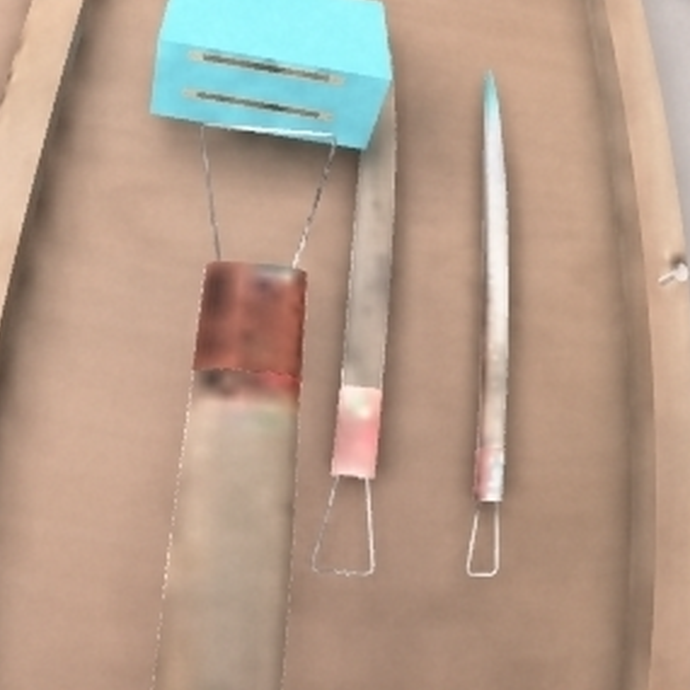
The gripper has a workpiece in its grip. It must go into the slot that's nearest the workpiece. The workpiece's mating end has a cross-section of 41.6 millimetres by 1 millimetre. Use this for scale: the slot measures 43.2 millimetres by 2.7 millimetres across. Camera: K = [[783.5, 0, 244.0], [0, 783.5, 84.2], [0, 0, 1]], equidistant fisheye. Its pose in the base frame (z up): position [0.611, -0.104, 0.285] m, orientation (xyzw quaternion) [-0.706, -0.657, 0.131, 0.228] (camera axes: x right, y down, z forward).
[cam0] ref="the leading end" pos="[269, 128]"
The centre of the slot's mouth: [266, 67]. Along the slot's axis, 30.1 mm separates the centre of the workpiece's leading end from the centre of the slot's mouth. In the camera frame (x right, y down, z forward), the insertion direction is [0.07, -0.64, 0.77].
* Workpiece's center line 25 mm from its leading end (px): [263, 197]
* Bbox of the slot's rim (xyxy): [202, 55, 330, 80]
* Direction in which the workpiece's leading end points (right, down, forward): [0.09, -0.75, 0.66]
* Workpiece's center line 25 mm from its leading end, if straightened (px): [264, 189]
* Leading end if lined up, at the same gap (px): [261, 129]

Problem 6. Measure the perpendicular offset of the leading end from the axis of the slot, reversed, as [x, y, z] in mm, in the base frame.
[-0.3, -2.2, -0.6]

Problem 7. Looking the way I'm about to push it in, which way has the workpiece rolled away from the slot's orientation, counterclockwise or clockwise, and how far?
Counterclockwise, 7°.

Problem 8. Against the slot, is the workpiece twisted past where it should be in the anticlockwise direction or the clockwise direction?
anticlockwise

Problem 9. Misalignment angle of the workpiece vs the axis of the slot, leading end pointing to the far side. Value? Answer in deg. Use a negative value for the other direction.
-9

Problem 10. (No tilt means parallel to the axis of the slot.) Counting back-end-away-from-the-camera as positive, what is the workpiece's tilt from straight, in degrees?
9 degrees

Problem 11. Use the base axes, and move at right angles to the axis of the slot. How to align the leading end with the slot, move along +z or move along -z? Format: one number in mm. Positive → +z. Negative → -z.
-0.6

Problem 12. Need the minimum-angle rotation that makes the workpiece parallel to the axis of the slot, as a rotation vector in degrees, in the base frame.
[-2, -9, -1]

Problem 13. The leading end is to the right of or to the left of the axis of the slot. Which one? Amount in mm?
2.3 mm right

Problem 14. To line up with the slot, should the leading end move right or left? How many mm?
2.3 mm left

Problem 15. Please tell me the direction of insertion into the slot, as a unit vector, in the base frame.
[-0.92, 0.21, -0.34]
